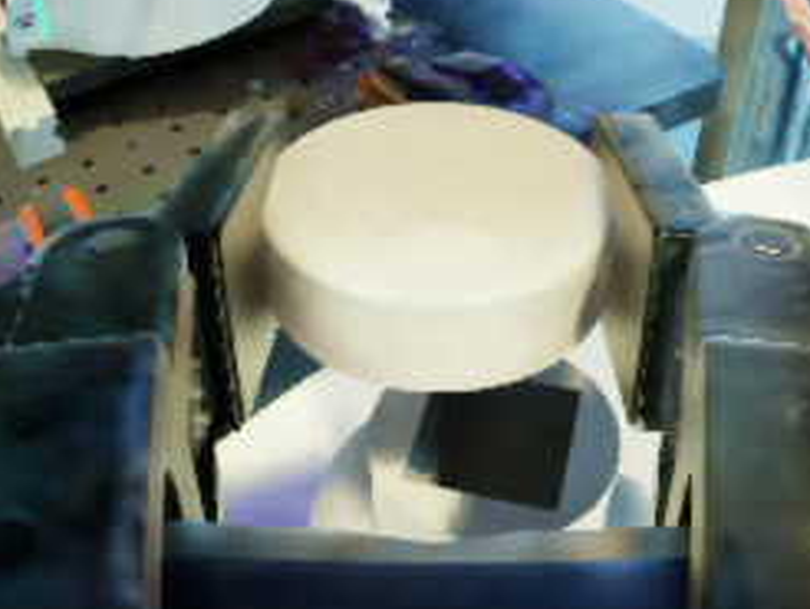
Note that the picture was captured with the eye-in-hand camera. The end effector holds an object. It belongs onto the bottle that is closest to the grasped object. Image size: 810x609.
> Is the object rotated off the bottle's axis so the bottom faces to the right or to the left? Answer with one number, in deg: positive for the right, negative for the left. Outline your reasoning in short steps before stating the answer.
Bottom at (437, 272)
10 mm back along its center line: (438, 200)
If it were straight, that would be at (438, 205)
The difference has a component of 0.6 px to the left
At about 9.11 px/mm, that's 0.6 / 9.11 = 0.1 mm
Its rear end leans asin(0.1 / 10) = 1° that way, so its bottom points to the right
Answer: 1
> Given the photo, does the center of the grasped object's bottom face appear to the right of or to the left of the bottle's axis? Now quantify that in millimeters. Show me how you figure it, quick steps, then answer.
Bottom at (437, 272), bottle at (495, 433)
Gap along the axis ≈ 27.5 mm
Pushed straight on, it lands at (435, 415)
Its miss has a component of 60.7 px to the left
Scale that way ≈ 7.26 px/mm
Offset = 60.7 / 7.26 = 8.4 mm
Answer: left, 8.4 mm
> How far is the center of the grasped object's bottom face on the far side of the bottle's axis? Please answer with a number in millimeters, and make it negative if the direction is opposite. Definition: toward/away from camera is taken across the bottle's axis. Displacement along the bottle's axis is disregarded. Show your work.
Bottom at (437, 272), bottle at (495, 433)
Gap along the axis ≈ 27.5 mm
Pushed straight on, it lands at (435, 415)
Its miss has a component of 15.0 px further from the camera
Scale that way ≈ 5.79 px/mm
Offset = 15.0 / 5.79 = 2.6 mm
Answer: 2.6
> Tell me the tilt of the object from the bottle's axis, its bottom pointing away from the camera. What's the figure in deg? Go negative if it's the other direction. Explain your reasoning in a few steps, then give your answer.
If it were straight, the object would be seen about 46° from end-on
It's seen about 52° from end-on
Its rear end leans 52 - 46 = 6° further from the camera, so its bottom points nearer to the camera
Answer: -6
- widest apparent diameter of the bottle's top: 252 px
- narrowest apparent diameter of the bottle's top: 201 px
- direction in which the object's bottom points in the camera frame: [-0.03, 0.79, 0.61]
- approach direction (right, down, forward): [-0.03, 0.73, 0.68]
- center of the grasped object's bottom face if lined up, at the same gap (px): (508, 291)
